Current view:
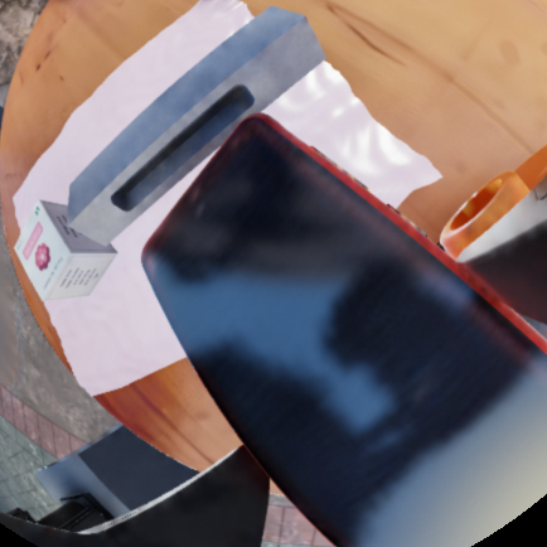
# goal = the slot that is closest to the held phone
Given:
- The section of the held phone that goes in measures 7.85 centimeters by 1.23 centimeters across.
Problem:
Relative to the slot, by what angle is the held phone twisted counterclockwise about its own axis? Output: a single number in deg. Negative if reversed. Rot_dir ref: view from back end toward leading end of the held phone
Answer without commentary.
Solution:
9
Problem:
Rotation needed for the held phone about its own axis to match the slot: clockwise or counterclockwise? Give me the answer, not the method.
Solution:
clockwise
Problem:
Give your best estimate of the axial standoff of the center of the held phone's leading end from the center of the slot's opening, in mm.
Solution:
20
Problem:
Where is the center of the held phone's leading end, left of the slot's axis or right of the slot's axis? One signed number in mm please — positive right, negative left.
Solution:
1
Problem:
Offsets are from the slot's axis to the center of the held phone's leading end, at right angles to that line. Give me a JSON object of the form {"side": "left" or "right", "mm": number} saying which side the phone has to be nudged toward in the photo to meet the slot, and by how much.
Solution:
{"side": "left", "mm": 1}
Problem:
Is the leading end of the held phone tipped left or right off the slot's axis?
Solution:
left
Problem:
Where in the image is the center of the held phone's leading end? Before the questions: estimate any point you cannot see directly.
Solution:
[196, 188]
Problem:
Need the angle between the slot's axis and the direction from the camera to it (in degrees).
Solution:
34
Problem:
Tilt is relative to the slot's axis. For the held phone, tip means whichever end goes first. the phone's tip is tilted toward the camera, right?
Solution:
yes
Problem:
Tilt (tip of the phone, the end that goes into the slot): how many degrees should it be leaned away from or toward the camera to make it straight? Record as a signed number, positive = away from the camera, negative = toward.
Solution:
3°
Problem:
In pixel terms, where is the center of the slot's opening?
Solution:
[178, 151]
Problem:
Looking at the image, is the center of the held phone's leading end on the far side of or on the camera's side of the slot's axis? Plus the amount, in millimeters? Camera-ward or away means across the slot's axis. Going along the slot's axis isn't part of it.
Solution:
6 mm to the far side
